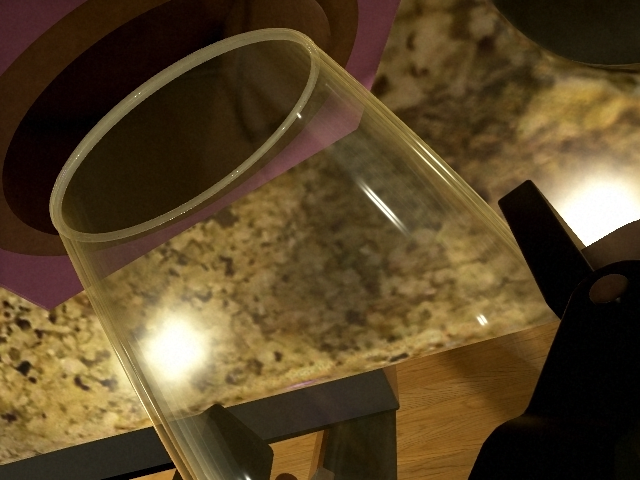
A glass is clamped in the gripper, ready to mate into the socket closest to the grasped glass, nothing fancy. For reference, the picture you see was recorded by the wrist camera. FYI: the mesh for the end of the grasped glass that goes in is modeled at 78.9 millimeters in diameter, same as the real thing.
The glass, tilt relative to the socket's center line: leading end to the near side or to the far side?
near side

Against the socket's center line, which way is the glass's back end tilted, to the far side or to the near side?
far side
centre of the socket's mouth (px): [187, 130]
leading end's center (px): [195, 143]
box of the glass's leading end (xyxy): [47, 25, 316, 237]
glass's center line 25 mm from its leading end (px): [261, 230]
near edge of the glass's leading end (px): [149, 76]
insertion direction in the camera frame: [-0.57, -0.80, 0.20]
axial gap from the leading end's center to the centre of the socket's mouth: 3.9 mm
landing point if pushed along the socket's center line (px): [186, 130]
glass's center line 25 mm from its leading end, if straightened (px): [256, 231]
